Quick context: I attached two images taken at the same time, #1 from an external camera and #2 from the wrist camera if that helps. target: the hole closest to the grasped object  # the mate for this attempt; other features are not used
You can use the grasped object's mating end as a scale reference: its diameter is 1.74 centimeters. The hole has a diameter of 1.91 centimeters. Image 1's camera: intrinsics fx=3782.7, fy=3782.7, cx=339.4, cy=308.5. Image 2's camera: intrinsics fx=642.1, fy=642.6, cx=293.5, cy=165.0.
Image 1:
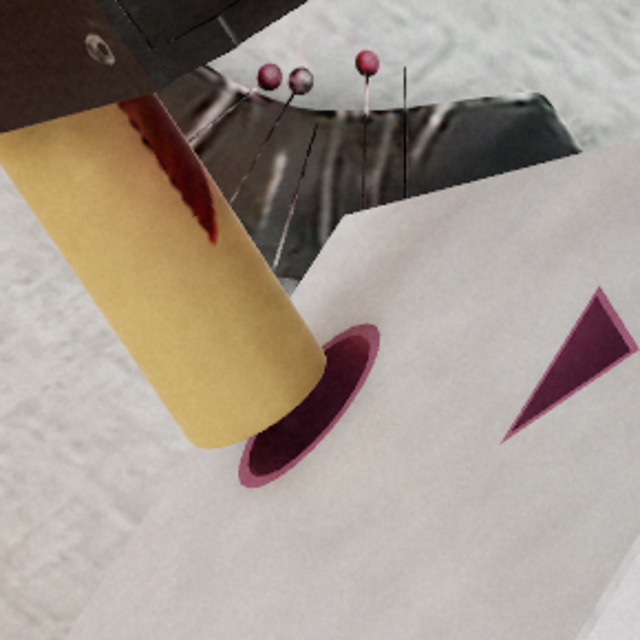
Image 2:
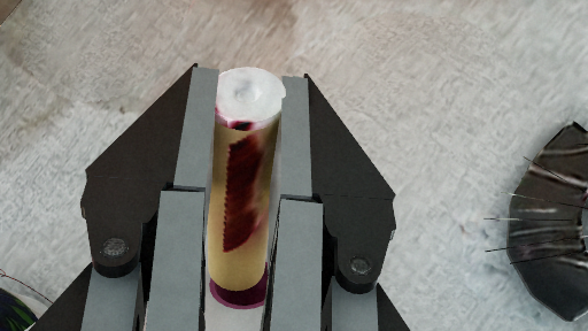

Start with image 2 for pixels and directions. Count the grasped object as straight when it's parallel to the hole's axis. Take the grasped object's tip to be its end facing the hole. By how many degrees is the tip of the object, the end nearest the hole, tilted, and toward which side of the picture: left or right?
4° to the left
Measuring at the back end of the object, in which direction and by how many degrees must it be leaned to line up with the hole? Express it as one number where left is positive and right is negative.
+4°
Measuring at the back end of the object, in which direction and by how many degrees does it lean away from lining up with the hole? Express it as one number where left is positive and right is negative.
-4°
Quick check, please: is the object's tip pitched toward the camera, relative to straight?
No
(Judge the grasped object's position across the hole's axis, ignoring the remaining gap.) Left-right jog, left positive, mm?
-2.5 mm
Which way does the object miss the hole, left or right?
left
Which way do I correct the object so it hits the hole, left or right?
right
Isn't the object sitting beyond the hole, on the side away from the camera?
Yes
